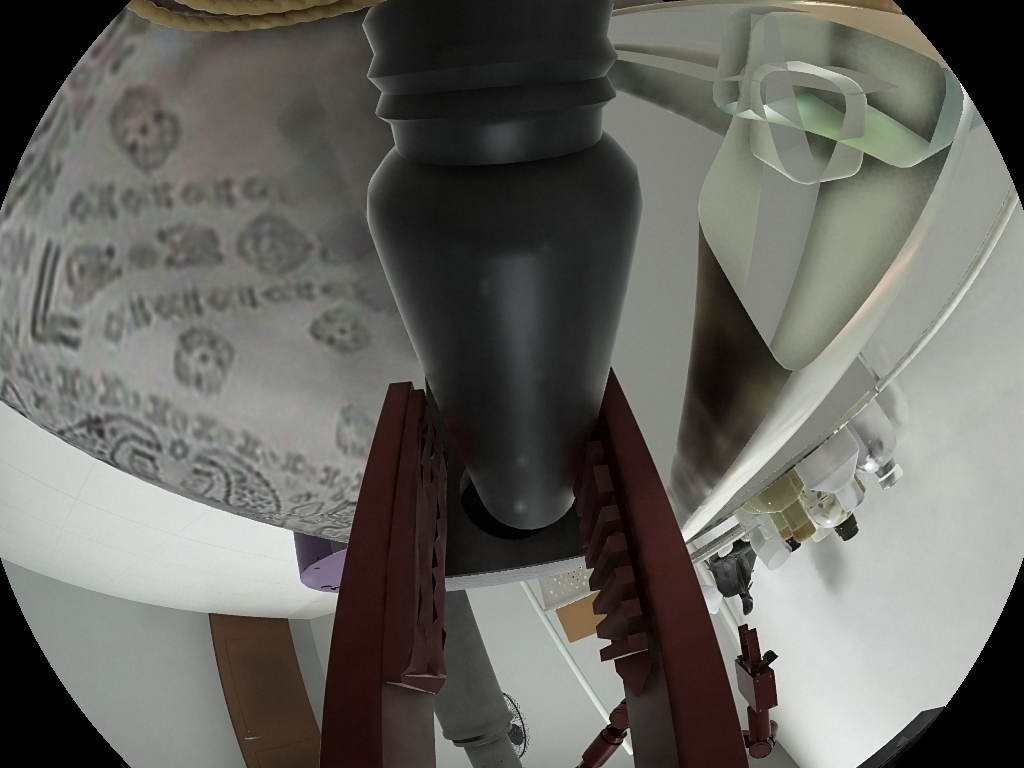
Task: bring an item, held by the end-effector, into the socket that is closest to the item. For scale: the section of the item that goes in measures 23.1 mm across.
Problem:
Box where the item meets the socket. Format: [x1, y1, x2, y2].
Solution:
[240, 150, 800, 710]
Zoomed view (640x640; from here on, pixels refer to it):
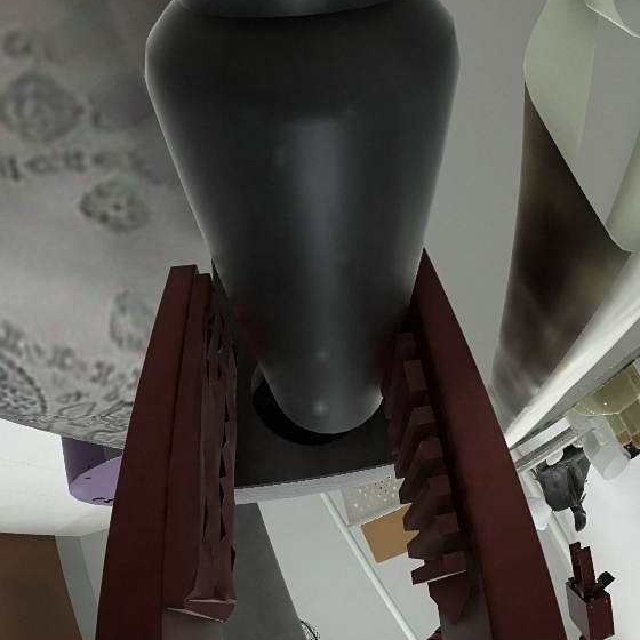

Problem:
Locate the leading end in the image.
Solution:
(329, 380)

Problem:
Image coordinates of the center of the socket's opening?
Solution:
(309, 389)

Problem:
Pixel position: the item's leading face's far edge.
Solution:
(346, 332)

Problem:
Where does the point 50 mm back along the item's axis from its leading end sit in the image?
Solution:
(317, 215)

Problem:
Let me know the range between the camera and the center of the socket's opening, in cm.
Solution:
9.2 cm

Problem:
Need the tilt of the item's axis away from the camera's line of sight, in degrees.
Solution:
20°

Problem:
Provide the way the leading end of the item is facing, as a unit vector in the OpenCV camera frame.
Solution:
[0.06, 0.57, 0.82]

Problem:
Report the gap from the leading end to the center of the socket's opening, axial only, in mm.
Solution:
5 mm

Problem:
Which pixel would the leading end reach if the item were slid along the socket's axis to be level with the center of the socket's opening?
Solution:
(325, 389)

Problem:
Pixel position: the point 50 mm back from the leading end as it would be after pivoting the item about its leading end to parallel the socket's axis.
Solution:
(404, 194)

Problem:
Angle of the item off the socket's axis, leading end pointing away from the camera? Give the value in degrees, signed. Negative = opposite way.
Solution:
8

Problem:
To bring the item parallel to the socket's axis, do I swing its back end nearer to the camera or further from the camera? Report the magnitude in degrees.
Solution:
further, 8°

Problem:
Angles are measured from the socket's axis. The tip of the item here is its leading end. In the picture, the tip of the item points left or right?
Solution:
right

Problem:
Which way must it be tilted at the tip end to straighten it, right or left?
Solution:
left

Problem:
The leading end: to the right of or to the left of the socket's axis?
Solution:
right

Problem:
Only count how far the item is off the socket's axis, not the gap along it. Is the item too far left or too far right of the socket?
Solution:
right

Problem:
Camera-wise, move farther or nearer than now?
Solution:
Nearer

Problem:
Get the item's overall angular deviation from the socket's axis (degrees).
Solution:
12°
